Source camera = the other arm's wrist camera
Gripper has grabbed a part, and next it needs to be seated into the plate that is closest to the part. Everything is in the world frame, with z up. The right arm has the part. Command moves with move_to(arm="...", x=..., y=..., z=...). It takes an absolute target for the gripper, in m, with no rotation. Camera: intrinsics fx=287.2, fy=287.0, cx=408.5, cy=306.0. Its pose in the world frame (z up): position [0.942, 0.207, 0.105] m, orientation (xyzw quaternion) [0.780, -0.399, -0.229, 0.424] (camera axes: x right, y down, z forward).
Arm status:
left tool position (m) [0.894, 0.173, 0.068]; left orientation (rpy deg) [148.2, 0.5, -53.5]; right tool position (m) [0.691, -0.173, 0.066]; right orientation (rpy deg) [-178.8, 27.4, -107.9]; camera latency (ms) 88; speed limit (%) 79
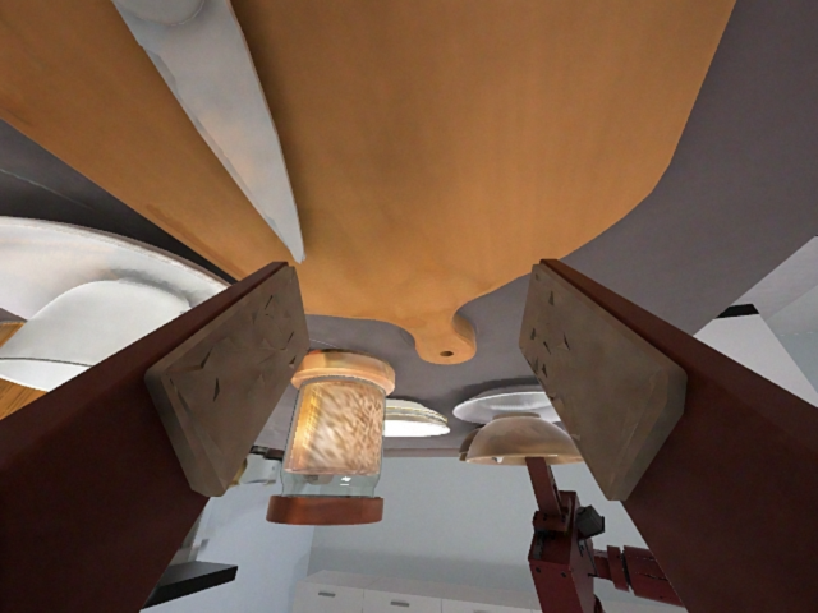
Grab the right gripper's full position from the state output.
[0.691, -0.173, 0.066]

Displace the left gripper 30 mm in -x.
move_to(arm="left", x=0.864, y=0.173, z=0.068)

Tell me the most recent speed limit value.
79%
